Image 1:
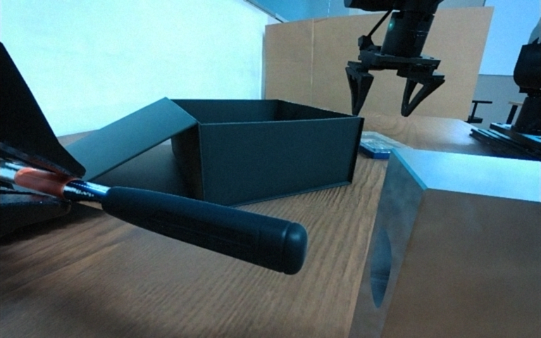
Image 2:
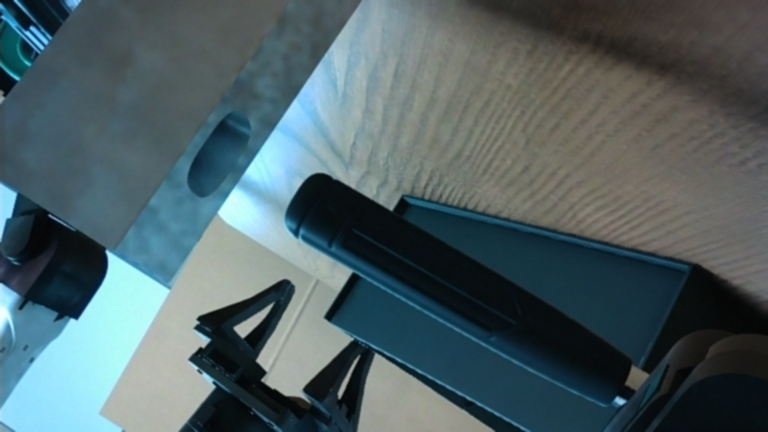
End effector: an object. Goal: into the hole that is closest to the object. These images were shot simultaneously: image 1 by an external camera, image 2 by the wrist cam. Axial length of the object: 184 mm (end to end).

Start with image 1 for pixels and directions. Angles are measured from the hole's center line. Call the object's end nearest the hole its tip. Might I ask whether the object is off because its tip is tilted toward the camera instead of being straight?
Yes

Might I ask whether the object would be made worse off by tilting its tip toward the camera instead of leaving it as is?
Yes

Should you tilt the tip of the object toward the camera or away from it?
away

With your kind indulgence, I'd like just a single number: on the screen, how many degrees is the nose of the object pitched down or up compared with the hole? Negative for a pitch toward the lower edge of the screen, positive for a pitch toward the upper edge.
-4°
